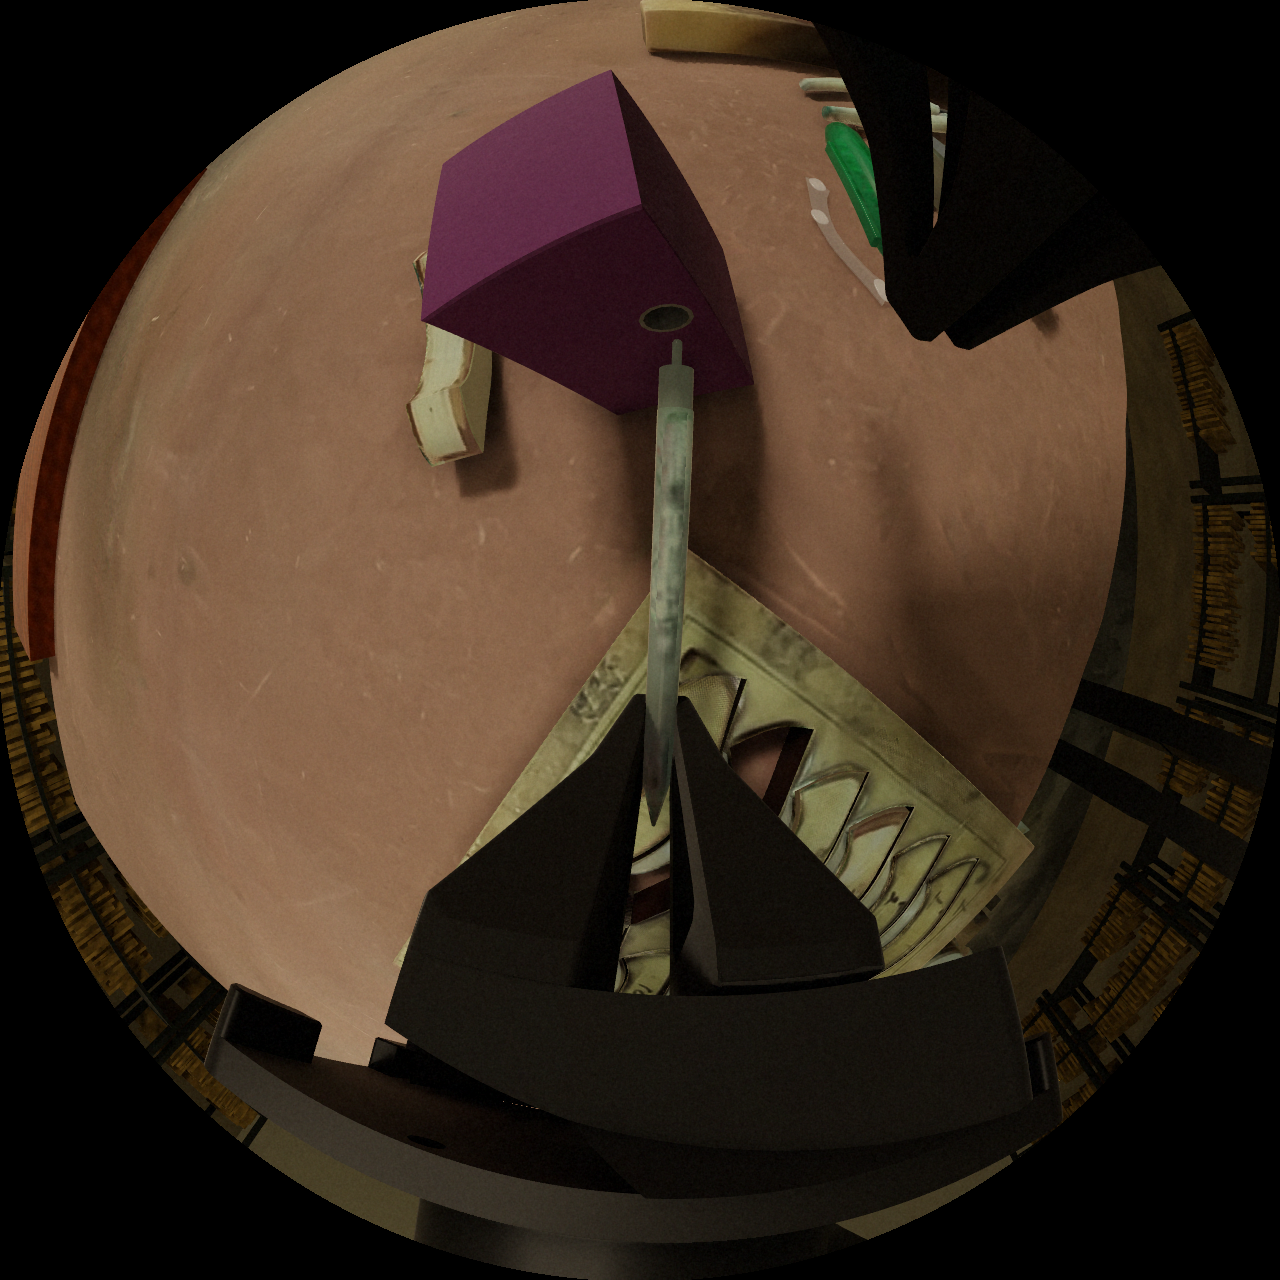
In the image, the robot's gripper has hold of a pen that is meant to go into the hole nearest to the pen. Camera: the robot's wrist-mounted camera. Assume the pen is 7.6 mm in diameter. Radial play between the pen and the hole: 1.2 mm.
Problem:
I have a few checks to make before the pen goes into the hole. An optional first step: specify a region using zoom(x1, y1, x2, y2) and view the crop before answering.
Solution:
zoom(530, 270, 750, 490)
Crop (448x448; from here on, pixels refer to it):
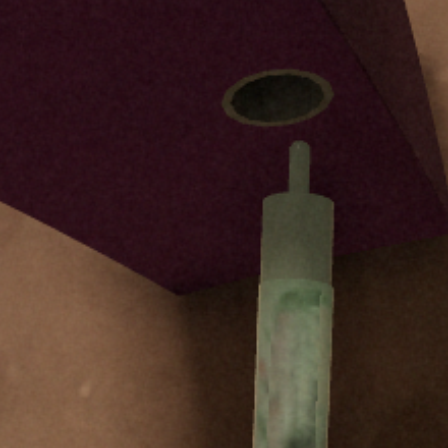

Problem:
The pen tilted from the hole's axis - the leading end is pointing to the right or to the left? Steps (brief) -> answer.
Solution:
Leading end at (300,141)
20 mm back along its center line: (294,319)
If it were straight, that would be at (326,310)
The difference has a component of 33.4 px to the left
At about 10.0 px/mm, that's 33.4 / 10.0 = 3.3 mm
Its back end leans asin(3.3 / 20) = 9° that way, so its leading end points to the right
Answer: right

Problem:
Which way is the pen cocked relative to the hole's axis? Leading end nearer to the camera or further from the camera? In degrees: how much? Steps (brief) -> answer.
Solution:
If it were straight, the pen would be seen about 60° from end-on
It's seen about 68° from end-on
Its back end leans 68 - 60 = 8° further from the camera, so its leading end points nearer to the camera
Answer: nearer, 8°

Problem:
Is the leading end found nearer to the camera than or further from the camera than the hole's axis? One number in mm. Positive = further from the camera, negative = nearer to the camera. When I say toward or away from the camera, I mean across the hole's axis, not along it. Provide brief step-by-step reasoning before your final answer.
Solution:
Leading end at (300,141), hole at (277,99)
Gap along the axis ≈ 6.0 mm
Pushed straight in, it lands at (292,96)
Its miss has a component of 0.6 px nearer to the camera
Scale that way ≈ 4.76 px/mm
Offset = 0.6 / 4.76 = 0.1 mm
Answer: -0.1

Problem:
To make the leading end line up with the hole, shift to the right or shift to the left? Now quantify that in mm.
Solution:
left, 1.6 mm

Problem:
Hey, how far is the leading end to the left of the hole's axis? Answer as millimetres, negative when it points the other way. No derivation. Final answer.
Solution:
-1.6

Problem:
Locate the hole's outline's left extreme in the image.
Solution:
(231,105)

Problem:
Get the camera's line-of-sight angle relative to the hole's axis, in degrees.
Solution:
57°

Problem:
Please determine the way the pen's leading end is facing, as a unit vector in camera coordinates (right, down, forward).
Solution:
[0.04, -0.95, -0.30]
